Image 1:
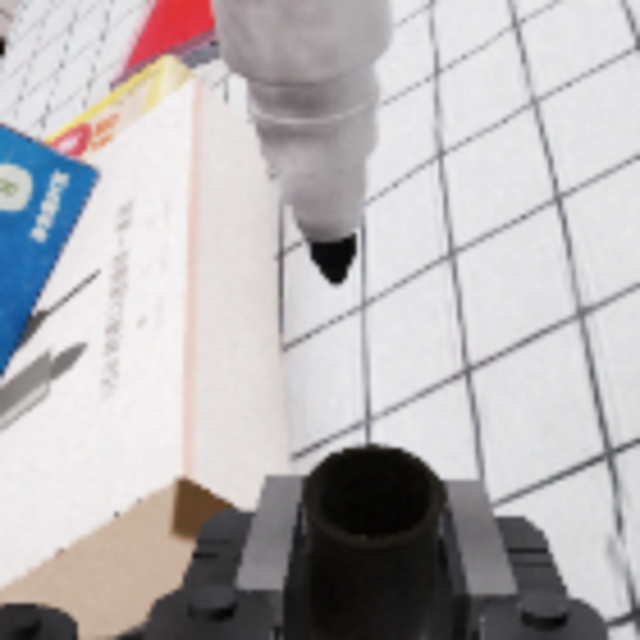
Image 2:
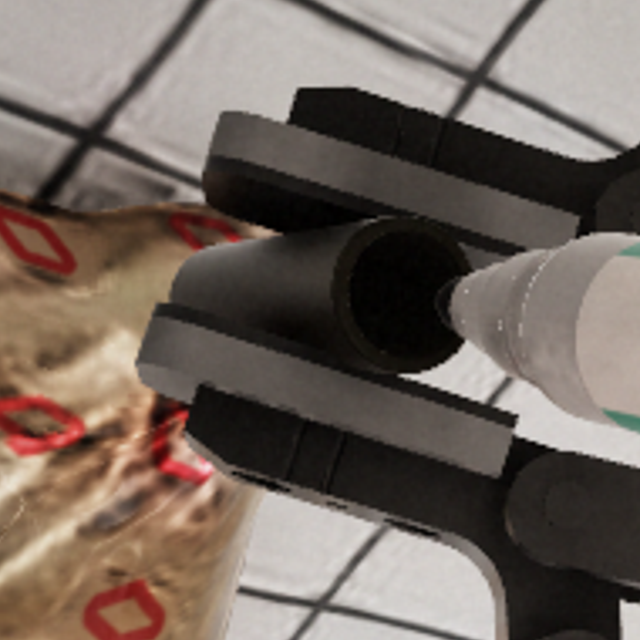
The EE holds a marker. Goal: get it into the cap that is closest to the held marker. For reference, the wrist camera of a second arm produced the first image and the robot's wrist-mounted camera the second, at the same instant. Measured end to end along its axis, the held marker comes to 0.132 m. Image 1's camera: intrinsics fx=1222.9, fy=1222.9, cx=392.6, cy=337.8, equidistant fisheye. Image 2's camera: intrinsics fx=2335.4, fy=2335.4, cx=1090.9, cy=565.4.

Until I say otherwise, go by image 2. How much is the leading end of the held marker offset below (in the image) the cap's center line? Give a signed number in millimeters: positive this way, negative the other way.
0.7

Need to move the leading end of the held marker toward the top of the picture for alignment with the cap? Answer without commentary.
yes

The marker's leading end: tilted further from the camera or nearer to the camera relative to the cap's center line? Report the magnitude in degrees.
further, 1°

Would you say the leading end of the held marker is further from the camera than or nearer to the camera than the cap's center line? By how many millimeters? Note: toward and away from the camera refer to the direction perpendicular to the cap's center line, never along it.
nearer, 9.0 mm

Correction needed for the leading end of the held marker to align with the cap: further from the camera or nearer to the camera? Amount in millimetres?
further, 9.0 mm

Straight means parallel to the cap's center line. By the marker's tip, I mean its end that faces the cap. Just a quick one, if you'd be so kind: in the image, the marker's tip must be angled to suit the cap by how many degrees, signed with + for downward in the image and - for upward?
+6°

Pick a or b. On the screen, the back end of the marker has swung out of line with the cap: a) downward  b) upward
a
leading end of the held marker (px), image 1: (337, 283)
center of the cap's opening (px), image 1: (373, 492)
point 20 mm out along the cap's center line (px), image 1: (378, 355)
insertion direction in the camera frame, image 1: [-0.04, 0.76, 0.64]
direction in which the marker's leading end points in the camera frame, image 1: [0.07, 0.75, 0.66]
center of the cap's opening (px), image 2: (409, 295)
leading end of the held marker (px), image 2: (440, 300)
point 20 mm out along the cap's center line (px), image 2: (511, 289)
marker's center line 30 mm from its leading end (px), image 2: (615, 329)
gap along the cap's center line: 22.8 mm
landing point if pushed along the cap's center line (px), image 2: (326, 306)
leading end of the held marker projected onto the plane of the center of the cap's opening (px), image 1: (336, 441)

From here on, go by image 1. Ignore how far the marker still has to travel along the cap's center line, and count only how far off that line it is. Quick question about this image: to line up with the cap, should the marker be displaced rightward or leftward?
It should be displaced rightward.

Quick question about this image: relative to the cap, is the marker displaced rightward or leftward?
It's displaced leftward.
